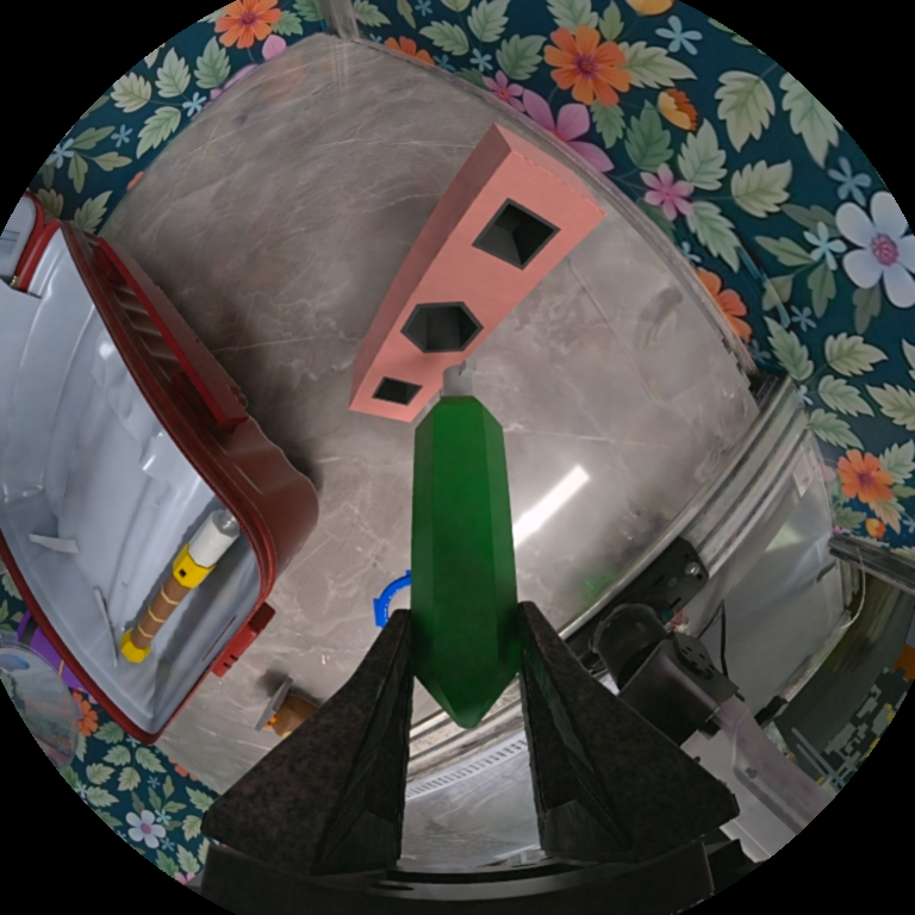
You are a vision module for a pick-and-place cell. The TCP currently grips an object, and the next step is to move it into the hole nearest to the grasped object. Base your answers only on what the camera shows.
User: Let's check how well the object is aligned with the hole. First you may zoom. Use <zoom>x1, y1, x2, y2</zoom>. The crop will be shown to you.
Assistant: <zoom>250, 180, 710, 640</zoom>
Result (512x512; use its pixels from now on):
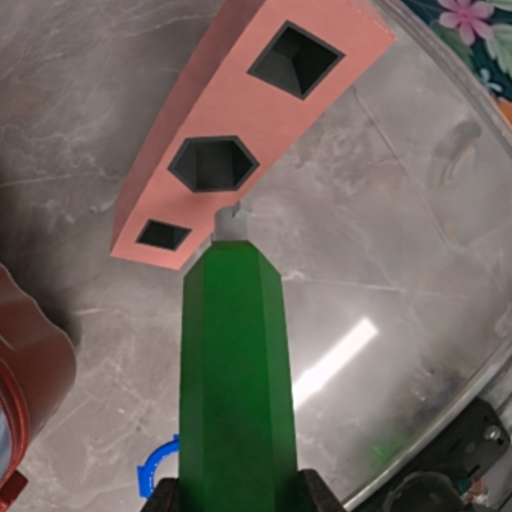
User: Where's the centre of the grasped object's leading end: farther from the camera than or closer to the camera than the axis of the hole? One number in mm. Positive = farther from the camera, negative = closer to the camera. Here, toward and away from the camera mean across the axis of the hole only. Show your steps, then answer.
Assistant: Leading end at [230, 216], hole at [213, 166]
Gap along the axis ≈ 24.3 mm
Pushed straight in, it lands at [227, 168]
Its miss has a component of 3.4 px farther from the camera
Scale that way ≈ 1.7 px/mm
Offset = 3.4 / 1.7 = 2.0 mm
So: 2.0
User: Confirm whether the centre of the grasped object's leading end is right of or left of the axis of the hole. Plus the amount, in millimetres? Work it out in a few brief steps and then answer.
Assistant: Leading end at [230, 216], hole at [213, 166]
Gap along the axis ≈ 24.3 mm
Pushed straight in, it lands at [227, 168]
Its miss has a component of 14.1 px right
Scale that way ≈ 2.51 px/mm
Offset = 14.1 / 2.51 = 5.6 mm
So: right, 5.6 mm
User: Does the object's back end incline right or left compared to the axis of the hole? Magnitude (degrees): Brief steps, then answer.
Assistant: Leading end at [230, 216]
50 mm back along its center line: [234, 342]
If it were straight, that would be at [237, 348]
The difference has a component of 3.4 px left
At about 3.29 px/mm, that's 3.4 / 3.29 = 1.0 mm
Its back end leans asin(1.0 / 50) = 1° that way, so its leading end points right
So: left, 1°
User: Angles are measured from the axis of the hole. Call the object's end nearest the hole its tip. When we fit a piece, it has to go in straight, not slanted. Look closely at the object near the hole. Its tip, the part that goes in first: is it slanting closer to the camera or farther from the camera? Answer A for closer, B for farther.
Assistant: B
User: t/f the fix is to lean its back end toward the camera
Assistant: false
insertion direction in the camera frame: [-0.05, -0.92, 0.39]
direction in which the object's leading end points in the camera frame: [-0.02, -0.88, 0.48]
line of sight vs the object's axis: 48°
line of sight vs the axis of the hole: 46°
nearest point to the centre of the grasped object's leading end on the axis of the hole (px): [214, 214]
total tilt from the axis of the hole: 6°
